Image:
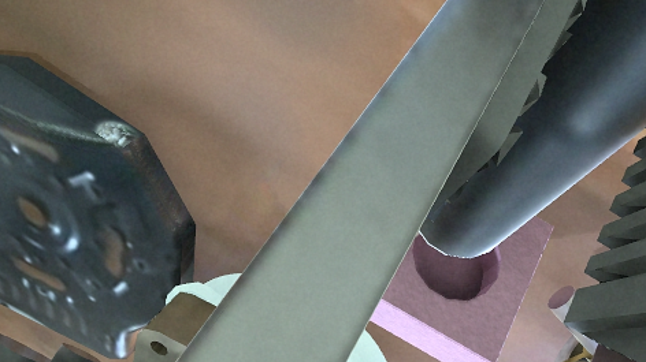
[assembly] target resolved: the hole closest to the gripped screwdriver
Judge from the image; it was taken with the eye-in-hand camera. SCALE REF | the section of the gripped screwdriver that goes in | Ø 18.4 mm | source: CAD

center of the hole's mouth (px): (457, 255)
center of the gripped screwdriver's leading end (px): (450, 220)
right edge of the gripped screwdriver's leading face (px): (490, 226)
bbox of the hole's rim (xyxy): [412, 212, 500, 300]
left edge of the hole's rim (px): (412, 251)
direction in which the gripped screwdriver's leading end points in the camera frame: [-0.34, 0.47, 0.81]
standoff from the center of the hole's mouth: 33.2 mm
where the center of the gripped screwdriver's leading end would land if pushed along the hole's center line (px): (411, 269)
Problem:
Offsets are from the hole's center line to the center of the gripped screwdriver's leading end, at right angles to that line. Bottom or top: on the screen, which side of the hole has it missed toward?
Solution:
bottom
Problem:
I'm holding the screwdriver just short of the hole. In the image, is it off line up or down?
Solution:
down
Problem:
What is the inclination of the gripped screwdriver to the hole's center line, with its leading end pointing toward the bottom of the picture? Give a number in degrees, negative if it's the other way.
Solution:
+7
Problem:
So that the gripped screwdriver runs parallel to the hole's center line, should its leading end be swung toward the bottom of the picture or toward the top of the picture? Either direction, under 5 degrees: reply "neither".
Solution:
up
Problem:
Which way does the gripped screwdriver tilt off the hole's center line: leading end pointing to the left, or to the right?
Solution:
left
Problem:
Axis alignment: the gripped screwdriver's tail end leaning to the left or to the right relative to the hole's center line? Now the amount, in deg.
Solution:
right, 7 degrees
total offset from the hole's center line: 12.6 mm
